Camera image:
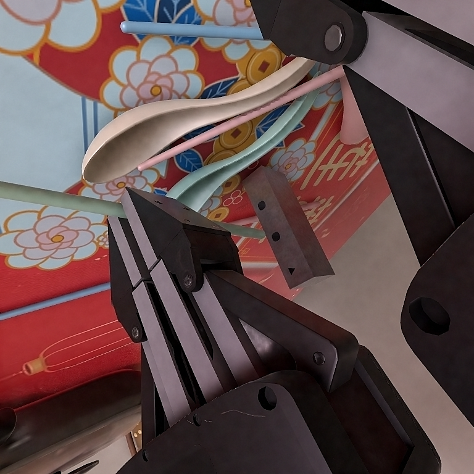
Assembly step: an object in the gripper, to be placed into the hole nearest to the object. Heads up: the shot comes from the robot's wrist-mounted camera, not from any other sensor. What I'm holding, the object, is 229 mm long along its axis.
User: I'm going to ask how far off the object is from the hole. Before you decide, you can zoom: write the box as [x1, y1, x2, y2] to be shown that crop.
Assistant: [220, 180, 320, 280]
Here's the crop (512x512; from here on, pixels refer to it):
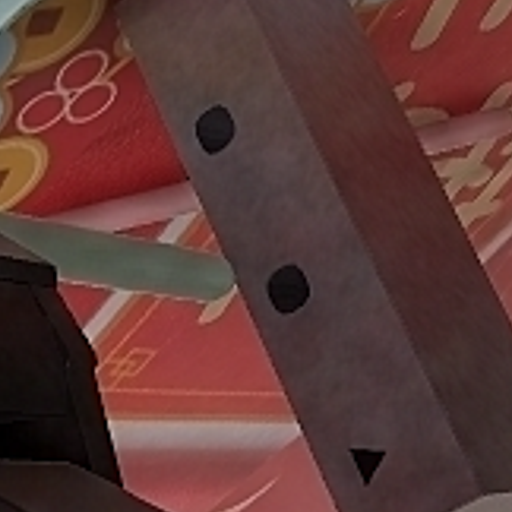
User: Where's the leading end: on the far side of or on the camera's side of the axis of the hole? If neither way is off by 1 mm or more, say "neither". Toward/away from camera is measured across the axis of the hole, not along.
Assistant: camera's side
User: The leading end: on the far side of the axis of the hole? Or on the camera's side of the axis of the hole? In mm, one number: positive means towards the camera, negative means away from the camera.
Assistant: +2.8
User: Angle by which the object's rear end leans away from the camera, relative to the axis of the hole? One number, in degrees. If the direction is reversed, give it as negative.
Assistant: -1
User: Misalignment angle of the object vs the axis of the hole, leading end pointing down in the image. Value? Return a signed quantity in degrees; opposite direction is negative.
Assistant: +3
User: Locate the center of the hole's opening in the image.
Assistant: (288, 289)
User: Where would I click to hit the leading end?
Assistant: (221, 279)
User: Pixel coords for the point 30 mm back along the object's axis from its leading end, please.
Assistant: (82, 255)
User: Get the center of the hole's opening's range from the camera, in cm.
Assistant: 24.0 cm
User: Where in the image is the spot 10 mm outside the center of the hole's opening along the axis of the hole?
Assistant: (249, 286)
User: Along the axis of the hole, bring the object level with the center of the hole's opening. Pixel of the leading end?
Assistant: (305, 286)
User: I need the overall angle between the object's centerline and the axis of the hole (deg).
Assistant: 3 degrees
